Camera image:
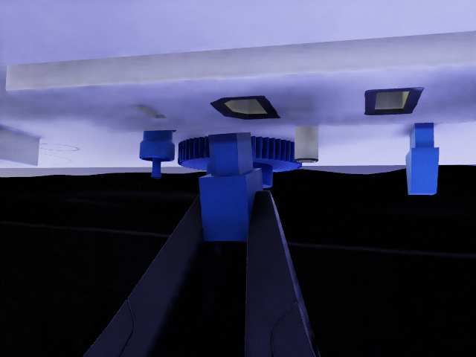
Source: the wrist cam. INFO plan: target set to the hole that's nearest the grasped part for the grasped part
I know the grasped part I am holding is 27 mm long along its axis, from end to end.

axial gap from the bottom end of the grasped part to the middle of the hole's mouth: 6.7 mm
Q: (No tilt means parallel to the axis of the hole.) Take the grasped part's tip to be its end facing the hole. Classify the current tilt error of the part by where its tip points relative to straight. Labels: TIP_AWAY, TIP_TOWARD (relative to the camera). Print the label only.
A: TIP_TOWARD
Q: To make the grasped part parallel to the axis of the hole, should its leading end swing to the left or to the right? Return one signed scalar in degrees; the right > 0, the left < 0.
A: +5.6
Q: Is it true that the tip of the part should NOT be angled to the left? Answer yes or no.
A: yes
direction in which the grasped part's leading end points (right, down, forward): [-0.07, -0.99, -0.09]
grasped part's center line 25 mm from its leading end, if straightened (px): x=226, y=228
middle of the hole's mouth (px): x=245, y=109
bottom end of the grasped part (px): x=229, y=133
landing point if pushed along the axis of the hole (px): x=230, y=108
